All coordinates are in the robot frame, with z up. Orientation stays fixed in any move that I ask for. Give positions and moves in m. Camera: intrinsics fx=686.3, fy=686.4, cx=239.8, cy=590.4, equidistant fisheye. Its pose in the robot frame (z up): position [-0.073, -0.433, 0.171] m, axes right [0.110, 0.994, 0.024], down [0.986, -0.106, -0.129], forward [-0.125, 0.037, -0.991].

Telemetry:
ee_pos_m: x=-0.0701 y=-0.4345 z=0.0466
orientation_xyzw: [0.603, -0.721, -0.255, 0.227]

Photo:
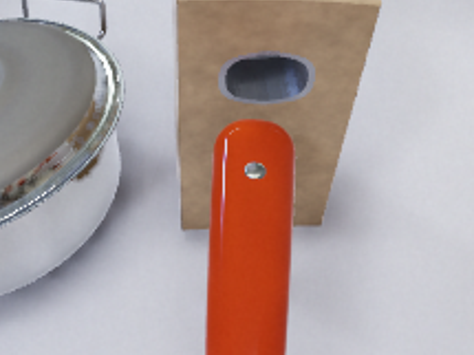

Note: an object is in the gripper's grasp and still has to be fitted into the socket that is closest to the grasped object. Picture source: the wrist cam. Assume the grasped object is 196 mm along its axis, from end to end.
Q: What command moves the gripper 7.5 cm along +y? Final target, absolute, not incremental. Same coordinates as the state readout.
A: x=-0.0701 y=-0.3595 z=0.0466
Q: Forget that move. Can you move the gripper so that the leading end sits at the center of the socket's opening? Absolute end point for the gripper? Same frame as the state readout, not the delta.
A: x=-0.0817 y=-0.4306 z=0.0513
